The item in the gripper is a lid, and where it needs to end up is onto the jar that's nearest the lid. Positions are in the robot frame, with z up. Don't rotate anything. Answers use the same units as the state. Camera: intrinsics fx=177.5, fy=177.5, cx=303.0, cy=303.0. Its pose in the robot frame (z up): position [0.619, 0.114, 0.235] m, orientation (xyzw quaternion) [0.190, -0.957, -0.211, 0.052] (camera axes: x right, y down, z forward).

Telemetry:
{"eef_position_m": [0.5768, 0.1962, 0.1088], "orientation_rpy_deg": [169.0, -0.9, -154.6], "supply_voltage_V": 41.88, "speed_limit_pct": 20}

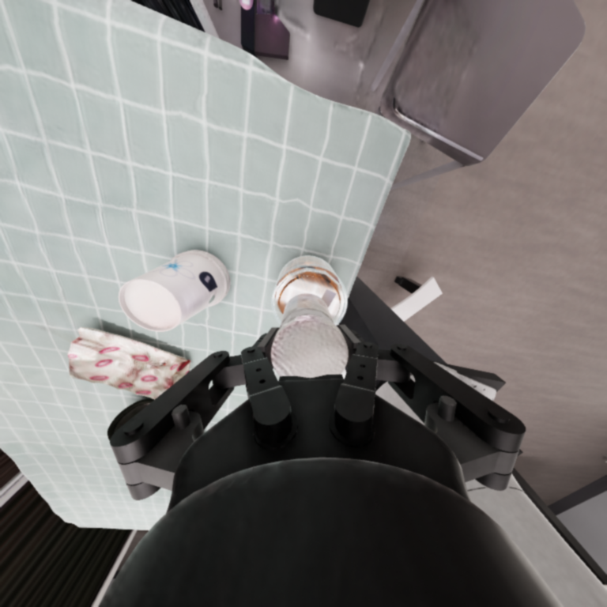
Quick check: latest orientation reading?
[169.0, -0.9, -154.6]
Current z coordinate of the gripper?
0.1088 m
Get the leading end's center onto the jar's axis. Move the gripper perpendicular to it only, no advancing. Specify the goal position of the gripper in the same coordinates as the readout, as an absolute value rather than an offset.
[0.5758, 0.1991, 0.1088]
